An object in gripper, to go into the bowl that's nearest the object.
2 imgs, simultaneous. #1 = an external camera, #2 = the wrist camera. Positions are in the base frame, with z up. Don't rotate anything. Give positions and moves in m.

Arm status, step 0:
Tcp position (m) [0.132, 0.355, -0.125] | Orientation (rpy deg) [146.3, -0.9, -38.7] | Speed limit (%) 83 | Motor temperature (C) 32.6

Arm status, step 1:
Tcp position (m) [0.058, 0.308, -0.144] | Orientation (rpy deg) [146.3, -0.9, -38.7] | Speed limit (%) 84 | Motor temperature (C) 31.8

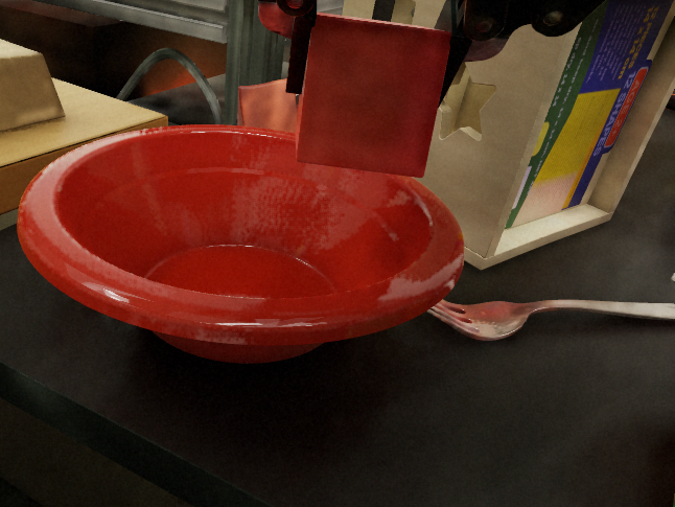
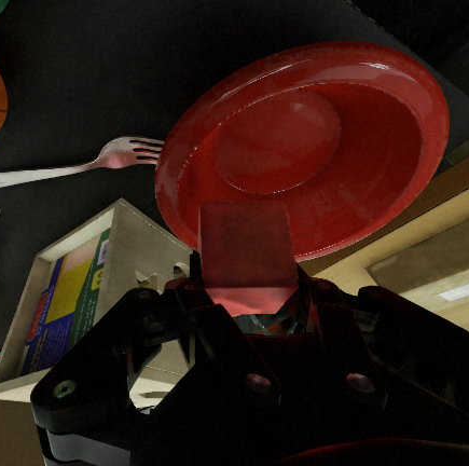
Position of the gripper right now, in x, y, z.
[0.058, 0.308, -0.144]

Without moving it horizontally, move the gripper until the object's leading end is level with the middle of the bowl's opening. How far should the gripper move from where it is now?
[0.000, 0.000, -0.022]

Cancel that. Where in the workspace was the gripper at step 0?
[0.132, 0.355, -0.125]
